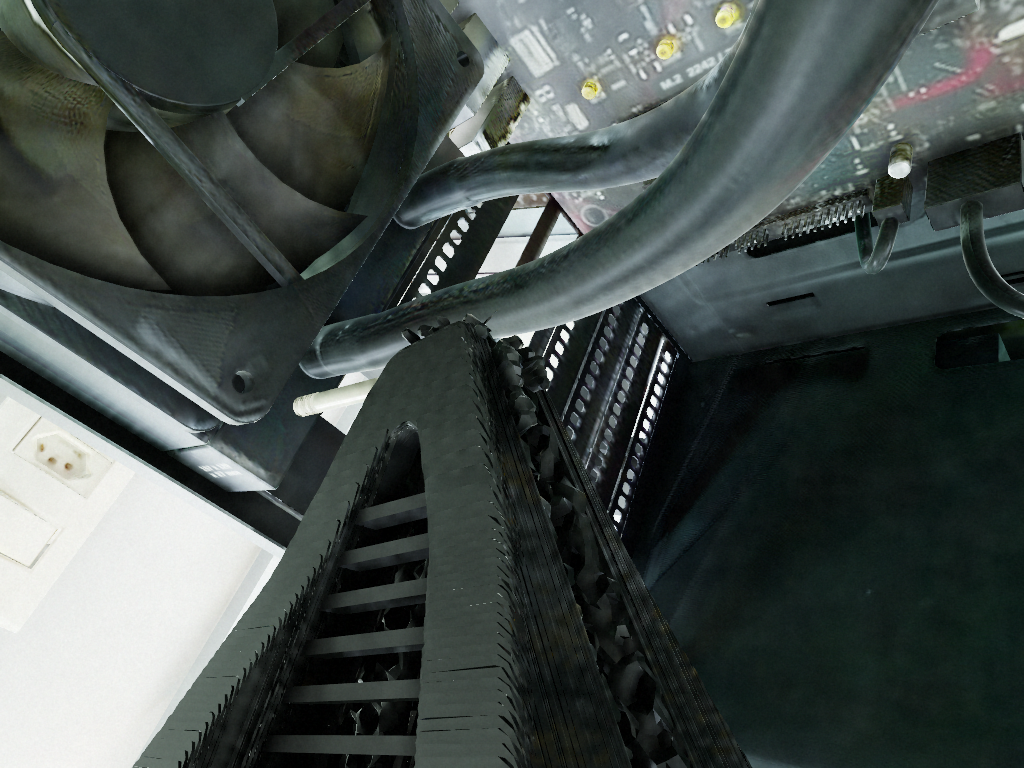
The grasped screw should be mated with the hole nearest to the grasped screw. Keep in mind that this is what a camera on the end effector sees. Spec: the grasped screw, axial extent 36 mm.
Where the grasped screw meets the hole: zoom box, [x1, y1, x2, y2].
[170, 310, 370, 510]
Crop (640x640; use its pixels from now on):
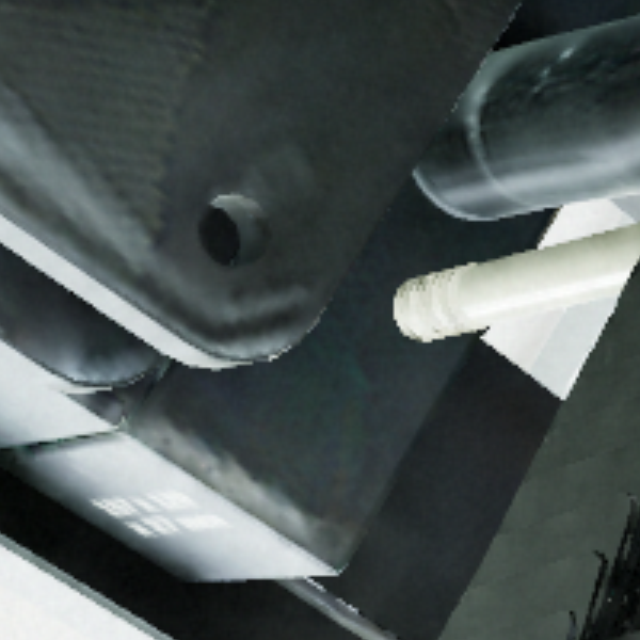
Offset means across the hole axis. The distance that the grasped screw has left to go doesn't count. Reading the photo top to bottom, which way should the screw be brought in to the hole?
Toward the top
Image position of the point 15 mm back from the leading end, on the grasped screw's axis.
(569, 273)
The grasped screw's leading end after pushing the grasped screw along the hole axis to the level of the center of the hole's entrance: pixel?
(297, 338)
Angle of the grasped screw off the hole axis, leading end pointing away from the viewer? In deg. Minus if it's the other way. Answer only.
-1
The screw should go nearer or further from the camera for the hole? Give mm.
Nearer, 2 mm.
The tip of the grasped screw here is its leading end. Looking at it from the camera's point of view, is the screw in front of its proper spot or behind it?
behind
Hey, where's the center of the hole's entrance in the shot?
(235, 230)
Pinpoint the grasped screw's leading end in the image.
(417, 310)
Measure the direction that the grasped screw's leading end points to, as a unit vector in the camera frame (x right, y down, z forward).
[-0.71, 0.15, 0.69]
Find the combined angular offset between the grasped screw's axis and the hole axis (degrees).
1 degree
